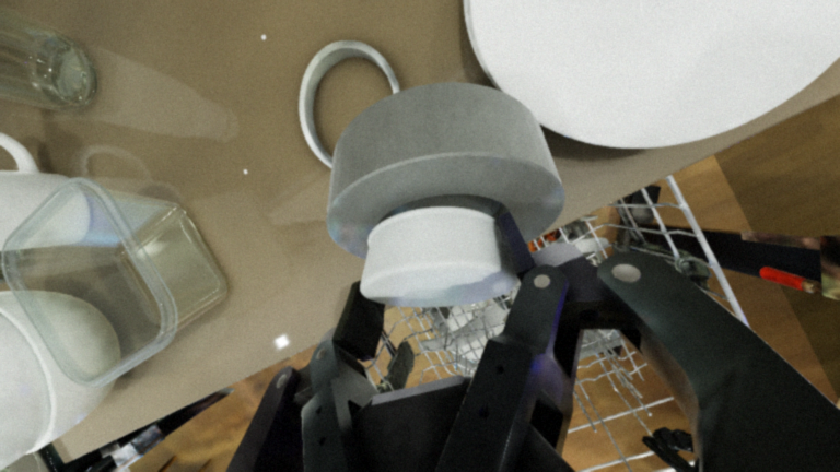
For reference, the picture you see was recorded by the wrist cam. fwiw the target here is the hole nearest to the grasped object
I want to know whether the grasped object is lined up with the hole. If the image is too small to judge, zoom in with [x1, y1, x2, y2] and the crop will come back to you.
[290, 80, 610, 400]
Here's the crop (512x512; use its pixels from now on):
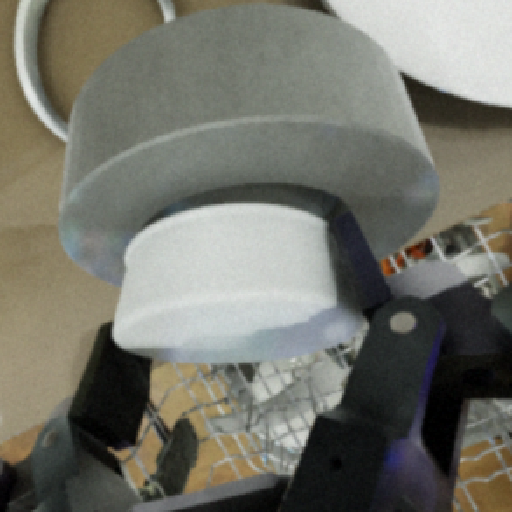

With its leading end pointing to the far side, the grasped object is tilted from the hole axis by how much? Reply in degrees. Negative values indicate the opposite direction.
1

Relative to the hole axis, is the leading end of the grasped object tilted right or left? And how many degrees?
1° right

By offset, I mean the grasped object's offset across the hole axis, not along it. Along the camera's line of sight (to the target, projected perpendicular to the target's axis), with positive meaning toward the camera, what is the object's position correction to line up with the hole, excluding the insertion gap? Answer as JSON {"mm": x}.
{"mm": -4.0}
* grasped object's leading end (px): (231, 254)
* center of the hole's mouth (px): (244, 245)
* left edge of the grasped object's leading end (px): (132, 263)
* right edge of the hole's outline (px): (353, 233)
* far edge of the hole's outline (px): (247, 282)
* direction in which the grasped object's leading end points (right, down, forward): [-0.04, -0.89, 0.45]
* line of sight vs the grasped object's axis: 64°
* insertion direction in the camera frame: [-0.06, -0.90, 0.43]
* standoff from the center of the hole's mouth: 5.0 mm
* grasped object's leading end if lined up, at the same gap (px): (246, 258)
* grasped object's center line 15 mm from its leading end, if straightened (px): (235, 298)
